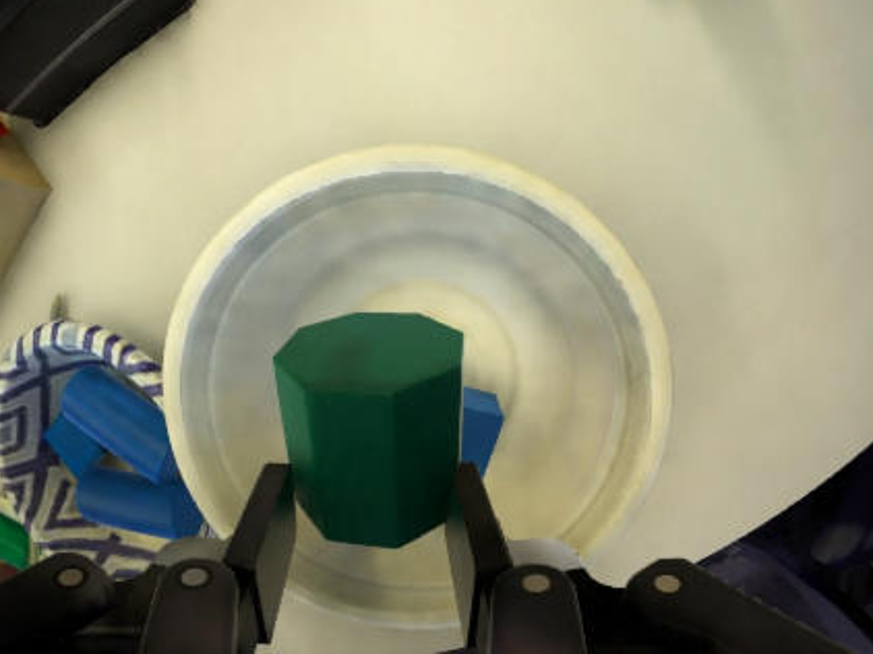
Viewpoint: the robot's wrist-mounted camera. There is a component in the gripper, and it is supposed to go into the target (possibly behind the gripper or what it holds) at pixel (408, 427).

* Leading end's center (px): x=391, y=382
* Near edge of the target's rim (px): x=485, y=179
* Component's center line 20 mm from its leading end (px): x=375, y=425
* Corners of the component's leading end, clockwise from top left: x=350, y=310, x=425, y=312, x=427, y=446, x=361, y=441
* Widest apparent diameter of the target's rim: 470 px
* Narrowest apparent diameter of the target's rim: 440 px
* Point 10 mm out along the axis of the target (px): x=405, y=441
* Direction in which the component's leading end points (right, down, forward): [0.23, -0.25, 0.94]
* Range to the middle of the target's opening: 13.6 cm
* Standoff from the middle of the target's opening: 5.6 mm
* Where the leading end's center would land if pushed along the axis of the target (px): x=393, y=377
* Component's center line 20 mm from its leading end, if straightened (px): x=380, y=406
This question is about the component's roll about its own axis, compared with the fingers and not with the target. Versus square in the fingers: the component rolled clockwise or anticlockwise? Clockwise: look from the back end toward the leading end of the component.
Anticlockwise
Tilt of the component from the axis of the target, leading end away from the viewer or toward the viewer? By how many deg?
Toward, 14 degrees
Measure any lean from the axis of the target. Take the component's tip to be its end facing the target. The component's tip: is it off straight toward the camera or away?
Toward, by 14°.
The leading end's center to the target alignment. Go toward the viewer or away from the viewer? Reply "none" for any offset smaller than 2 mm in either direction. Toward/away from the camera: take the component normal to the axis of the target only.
Away
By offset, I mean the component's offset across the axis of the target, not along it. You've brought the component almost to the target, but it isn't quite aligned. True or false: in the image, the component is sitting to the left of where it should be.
True
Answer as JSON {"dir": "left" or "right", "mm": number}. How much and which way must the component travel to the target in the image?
{"dir": "right", "mm": 8.3}
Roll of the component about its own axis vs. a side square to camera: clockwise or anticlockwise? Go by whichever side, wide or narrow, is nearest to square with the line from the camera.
Anticlockwise
